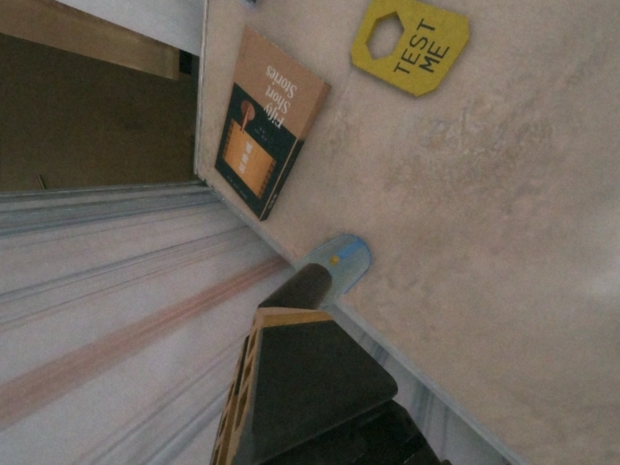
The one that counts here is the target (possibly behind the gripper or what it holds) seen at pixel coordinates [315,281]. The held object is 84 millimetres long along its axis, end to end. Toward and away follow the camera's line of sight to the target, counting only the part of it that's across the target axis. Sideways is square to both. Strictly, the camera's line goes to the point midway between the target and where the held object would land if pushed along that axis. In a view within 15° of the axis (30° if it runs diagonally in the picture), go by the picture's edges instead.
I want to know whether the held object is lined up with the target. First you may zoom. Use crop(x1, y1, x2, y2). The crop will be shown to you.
crop(230, 210, 360, 340)
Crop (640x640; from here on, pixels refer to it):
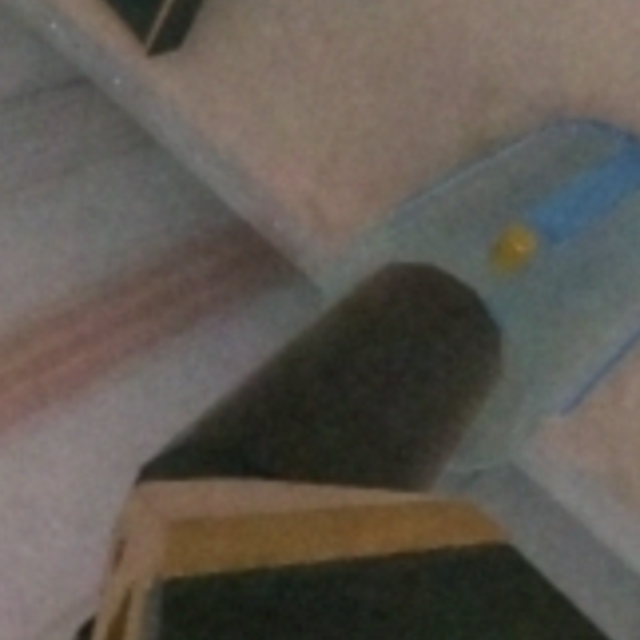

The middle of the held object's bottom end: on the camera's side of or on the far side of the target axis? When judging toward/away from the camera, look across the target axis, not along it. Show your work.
Leading end at (419, 344), target at (419, 352)
Gap along the axis ≈ 5.4 mm
Pushed straight in, it lands at (435, 332)
Its miss has a component of 25.1 px towards the camera
Scale that way ≈ 3.72 px/mm
Offset = 25.1 / 3.72 = 6.7 mm
Answer: camera's side

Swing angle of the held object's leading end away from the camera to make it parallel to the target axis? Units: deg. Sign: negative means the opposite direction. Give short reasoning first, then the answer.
Leading end at (419, 344)
30 mm back along its center line: (353, 420)
If it were straight, that would be at (314, 423)
The difference has a component of 28.3 px towards the camera
At about 3.97 px/mm, that's 28.3 / 3.97 = 7.1 mm
Its back end leans asin(7.1 / 30) = 14° that way, so its leading end points away from the camera
Answer: -14

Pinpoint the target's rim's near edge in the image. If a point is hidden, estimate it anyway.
(492, 298)

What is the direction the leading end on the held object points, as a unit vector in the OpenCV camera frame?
[0.37, -0.20, 0.91]

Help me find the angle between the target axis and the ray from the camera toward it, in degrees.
46

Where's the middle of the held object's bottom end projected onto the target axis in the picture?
(403, 365)
